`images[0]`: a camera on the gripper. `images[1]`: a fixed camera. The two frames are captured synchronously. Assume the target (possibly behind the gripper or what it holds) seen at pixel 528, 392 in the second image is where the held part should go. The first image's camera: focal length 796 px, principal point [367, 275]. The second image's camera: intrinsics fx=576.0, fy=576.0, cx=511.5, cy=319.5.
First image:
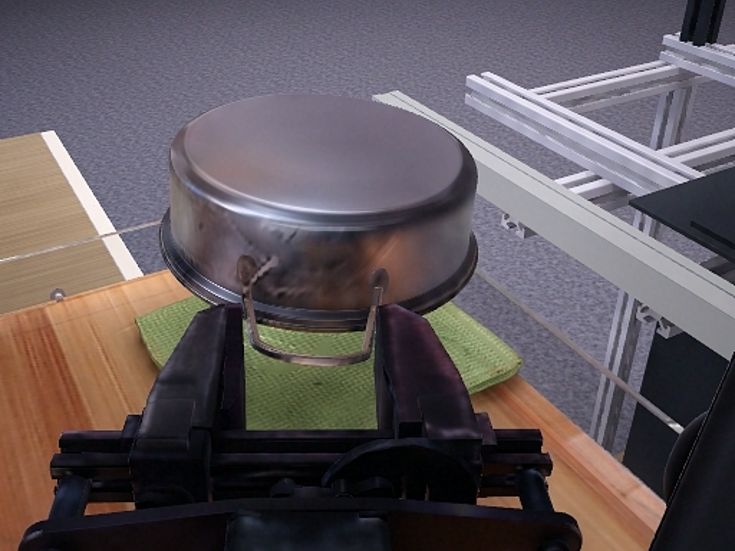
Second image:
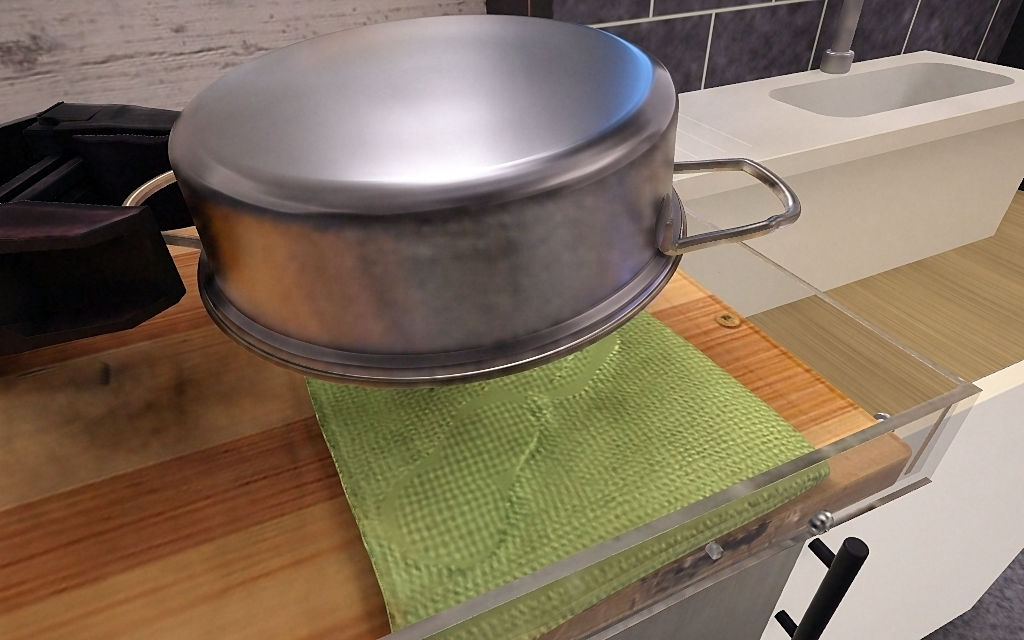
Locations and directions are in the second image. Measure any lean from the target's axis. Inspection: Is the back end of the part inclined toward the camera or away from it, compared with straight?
The back end is inclined 5° toward the camera.

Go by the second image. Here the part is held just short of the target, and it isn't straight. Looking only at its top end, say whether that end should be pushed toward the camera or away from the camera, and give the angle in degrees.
Away from the camera, 5°

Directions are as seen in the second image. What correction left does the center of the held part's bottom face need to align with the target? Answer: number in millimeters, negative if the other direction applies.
-17

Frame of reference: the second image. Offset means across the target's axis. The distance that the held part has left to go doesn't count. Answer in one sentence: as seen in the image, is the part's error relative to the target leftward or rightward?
Its error is leftward.

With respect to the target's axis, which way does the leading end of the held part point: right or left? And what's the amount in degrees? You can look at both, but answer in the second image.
Right, 1 degree

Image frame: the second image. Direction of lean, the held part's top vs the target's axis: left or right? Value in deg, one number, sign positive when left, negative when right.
1
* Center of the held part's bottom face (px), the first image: [319, 234]
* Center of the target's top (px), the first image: [321, 335]
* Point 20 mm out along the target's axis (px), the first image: [319, 289]
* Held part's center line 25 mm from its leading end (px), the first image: [324, 160]
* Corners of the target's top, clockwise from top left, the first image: [124, 315], [365, 232], [533, 356], [254, 493]
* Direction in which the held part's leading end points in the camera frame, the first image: [-0.09, 0.83, 0.55]
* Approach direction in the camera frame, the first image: [0.00, 0.84, 0.55]
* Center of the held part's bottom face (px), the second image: [445, 218]
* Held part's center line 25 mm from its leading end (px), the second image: [427, 102]
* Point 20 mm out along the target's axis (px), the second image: [526, 333]
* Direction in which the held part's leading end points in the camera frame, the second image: [0.05, 0.74, 0.67]
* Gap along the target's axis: 52 mm
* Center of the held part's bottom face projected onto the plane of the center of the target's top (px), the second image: [465, 394]
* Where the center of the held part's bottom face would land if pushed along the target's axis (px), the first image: [324, 364]

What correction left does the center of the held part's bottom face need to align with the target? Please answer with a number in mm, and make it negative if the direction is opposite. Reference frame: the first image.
1

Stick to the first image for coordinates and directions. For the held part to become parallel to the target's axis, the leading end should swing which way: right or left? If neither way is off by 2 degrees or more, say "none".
Right

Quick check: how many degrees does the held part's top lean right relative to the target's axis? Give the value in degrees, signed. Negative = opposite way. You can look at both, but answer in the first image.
5
